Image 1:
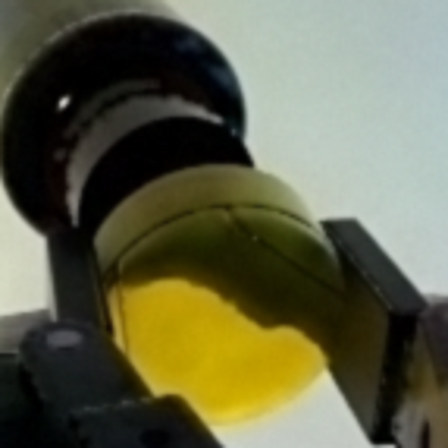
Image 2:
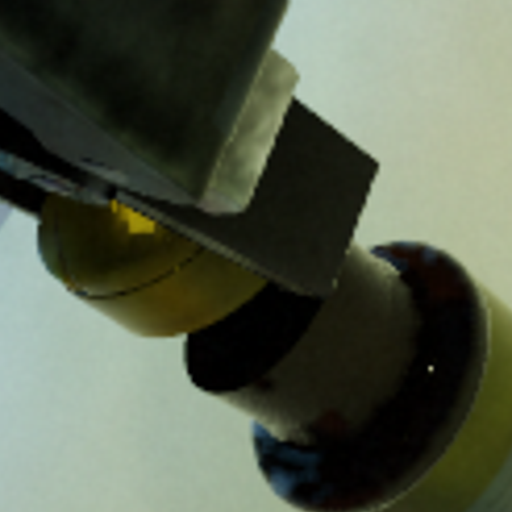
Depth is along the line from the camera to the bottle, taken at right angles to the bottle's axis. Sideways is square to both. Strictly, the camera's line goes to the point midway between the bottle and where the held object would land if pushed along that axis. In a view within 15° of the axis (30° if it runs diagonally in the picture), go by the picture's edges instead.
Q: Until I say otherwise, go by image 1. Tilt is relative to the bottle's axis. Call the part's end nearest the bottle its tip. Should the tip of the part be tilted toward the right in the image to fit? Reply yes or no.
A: no
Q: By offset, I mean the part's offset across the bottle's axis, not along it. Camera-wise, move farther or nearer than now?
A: Nearer
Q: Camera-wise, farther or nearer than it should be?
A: Farther
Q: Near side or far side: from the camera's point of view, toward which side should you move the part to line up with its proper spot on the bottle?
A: Near side
